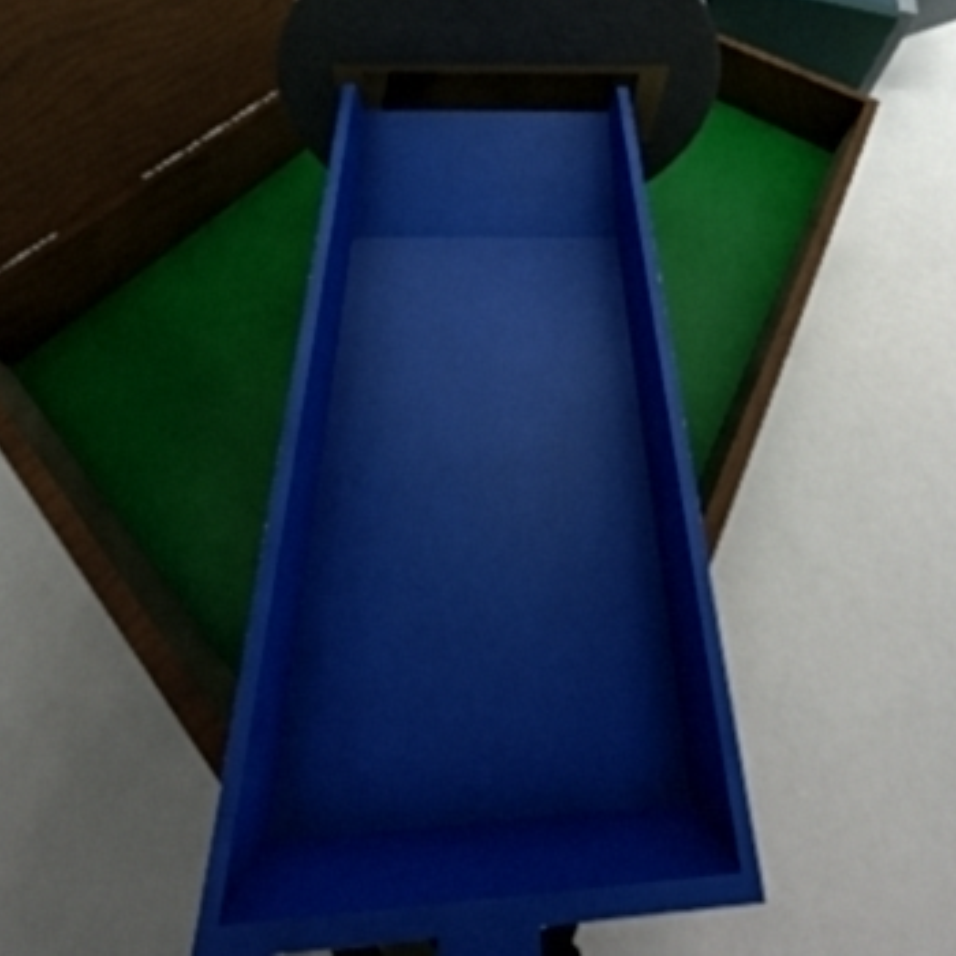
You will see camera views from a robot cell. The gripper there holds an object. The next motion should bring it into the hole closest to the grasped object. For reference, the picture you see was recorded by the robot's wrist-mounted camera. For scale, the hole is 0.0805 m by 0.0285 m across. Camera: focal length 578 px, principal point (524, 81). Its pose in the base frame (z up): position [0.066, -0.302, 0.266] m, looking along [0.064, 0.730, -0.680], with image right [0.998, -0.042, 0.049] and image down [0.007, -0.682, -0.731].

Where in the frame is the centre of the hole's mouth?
(502, 106)

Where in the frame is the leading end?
(487, 110)

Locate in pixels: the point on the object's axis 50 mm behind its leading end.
(487, 284)

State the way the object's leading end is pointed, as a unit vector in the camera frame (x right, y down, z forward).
[-0.04, -0.82, 0.58]

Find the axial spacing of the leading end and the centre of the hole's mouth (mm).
6.5 mm

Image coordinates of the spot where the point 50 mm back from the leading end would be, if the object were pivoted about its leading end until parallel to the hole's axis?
(486, 266)

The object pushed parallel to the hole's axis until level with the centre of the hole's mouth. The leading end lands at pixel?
(487, 95)

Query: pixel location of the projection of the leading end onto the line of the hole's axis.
(503, 122)

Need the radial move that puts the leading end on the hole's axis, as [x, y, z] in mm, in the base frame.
[4.7, 0.0, -5.0]

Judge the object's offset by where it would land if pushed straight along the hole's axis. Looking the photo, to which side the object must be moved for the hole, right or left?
Right

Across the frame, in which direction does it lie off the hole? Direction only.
left

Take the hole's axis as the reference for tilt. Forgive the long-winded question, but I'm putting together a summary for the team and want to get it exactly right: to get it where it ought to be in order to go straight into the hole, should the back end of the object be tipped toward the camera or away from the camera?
Toward

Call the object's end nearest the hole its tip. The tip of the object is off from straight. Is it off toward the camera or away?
toward

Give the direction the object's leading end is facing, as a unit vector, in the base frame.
[-0.01, 0.98, 0.20]

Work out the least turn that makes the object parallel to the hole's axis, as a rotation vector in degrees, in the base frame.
[-12, 0, 0]

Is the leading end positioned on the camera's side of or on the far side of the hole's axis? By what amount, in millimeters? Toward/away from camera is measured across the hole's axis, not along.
camera's side, 5.1 mm

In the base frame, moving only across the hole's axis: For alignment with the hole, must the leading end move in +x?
yes
